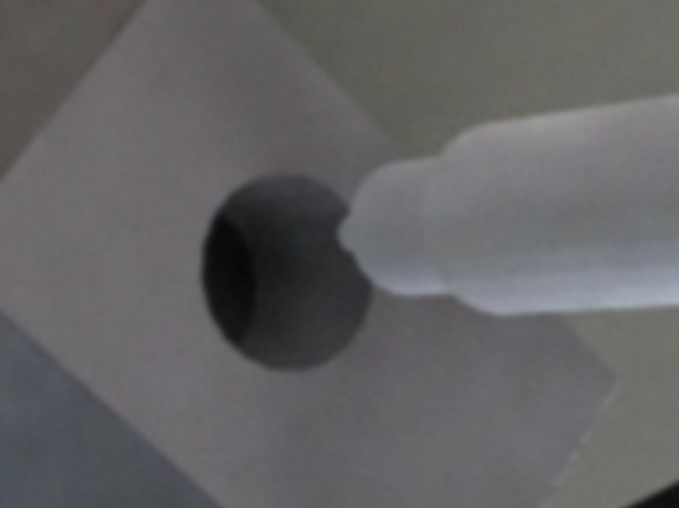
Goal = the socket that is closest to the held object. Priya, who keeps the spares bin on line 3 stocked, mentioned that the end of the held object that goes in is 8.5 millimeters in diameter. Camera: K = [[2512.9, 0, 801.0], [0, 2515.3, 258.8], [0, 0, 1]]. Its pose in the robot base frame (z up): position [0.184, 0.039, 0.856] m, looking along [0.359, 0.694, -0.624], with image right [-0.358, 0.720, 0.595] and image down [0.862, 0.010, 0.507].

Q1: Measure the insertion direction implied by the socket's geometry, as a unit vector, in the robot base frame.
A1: [0.57, 0.00, -0.82]
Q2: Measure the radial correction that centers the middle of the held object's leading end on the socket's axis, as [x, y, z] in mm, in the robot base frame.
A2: [2.0, -3.4, 1.4]
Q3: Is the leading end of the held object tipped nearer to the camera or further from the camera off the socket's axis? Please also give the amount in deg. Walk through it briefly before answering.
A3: Leading end at (347, 235)
30 mm back along its center line: (620, 206)
If it were straight, that would be at (635, 193)
The difference has a component of 16.3 px nearer to the camera
At about 13.08 px/mm, that's 16.3 / 13.08 = 1.2 mm
Its rear end leans asin(1.2 / 30) = 2° that way, so its leading end points further from the camera
So: further, 2°
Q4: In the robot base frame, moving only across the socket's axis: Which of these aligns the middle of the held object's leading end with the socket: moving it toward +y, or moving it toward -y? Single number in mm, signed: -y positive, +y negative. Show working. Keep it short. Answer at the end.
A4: Move toward the bottom of the picture ≈ 1.9 mm, along [0.82, 0.13, 0.56]
Move further from the camera ≈ -3.7 mm, along [-0.10, 0.99, -0.07]
y: 1.9 × 0.13 + -3.7 × 0.99 = -3.4 mm
So: 3.4
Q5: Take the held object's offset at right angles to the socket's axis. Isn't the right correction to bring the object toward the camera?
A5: Yes
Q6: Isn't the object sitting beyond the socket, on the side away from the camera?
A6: Yes
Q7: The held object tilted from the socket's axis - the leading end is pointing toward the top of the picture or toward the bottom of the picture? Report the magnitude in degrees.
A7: up, 1°
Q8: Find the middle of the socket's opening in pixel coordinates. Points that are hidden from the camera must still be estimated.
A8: (289, 272)
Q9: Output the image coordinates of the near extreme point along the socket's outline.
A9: (201, 284)
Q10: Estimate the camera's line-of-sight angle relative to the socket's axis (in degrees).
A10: 33°
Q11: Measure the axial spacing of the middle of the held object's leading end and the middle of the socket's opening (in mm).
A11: 1.8 mm
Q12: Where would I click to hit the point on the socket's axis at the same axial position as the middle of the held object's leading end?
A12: (304, 270)
